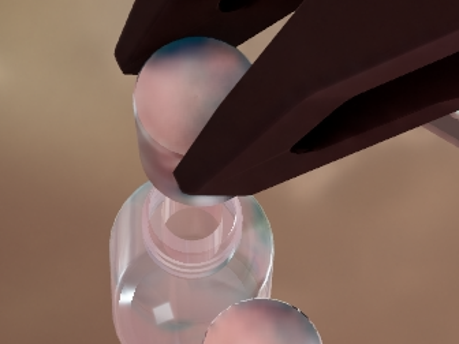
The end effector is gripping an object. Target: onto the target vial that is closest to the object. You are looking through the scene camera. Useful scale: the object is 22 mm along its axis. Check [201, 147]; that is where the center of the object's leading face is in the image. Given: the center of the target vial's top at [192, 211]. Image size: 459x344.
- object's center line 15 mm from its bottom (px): [199, 112]
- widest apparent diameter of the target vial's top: 90 px
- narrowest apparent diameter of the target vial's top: 84 px
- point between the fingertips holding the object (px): [178, 126]
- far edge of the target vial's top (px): [193, 168]
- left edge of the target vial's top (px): [147, 210]
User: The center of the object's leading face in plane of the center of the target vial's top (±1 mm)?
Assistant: no
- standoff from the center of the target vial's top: 19 mm
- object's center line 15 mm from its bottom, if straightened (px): [201, 111]
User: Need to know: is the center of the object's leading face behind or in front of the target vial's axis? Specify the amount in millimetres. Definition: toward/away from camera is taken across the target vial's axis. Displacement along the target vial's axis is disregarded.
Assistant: 3 mm behind
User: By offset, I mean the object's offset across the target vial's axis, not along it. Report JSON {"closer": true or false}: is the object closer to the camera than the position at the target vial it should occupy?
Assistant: {"closer": false}
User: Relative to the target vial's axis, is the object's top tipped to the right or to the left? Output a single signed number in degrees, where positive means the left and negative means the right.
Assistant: 1
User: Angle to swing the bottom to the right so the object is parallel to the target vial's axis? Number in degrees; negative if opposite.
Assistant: -1
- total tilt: 1°
